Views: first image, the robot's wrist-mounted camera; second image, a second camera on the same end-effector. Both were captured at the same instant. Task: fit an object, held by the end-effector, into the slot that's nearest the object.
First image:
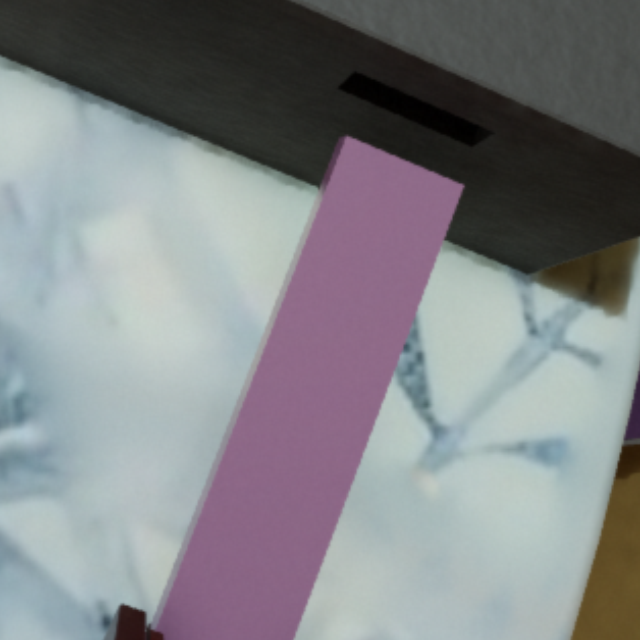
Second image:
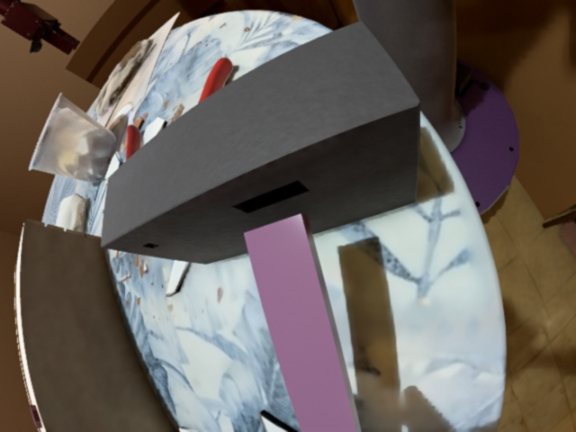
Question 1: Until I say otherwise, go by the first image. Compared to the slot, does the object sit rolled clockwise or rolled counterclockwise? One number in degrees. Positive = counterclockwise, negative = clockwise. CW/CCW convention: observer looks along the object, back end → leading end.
0.4
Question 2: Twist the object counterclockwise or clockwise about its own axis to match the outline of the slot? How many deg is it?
0.4° clockwise
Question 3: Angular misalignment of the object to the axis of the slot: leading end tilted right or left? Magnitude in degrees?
2.6° right
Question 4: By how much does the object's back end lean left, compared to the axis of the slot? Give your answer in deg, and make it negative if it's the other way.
2.6
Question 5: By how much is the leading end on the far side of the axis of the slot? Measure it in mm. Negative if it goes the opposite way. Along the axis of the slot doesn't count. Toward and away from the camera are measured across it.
0
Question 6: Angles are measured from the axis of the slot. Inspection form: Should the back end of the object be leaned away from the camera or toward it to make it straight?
The back end should be leaned 10.6° toward the camera.
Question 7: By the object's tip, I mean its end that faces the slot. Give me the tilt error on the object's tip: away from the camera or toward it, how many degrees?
Toward the camera, 10.6°
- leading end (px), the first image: (401, 161)
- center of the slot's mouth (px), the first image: (415, 110)
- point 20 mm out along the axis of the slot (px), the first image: (376, 229)
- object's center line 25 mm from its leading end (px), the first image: (342, 316)
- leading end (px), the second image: (274, 224)
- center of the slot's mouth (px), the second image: (270, 198)
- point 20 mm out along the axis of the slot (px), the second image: (280, 261)
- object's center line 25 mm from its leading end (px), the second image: (295, 305)
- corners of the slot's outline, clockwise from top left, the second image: (231, 206), (297, 180), (309, 190), (247, 213)
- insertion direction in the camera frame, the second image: [-0.17, -0.93, 0.34]
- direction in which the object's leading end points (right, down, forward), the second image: [-0.25, -0.95, 0.17]
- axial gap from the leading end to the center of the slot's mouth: 9 mm
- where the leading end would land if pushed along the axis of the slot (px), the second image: (270, 197)
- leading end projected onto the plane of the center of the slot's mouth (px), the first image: (418, 110)
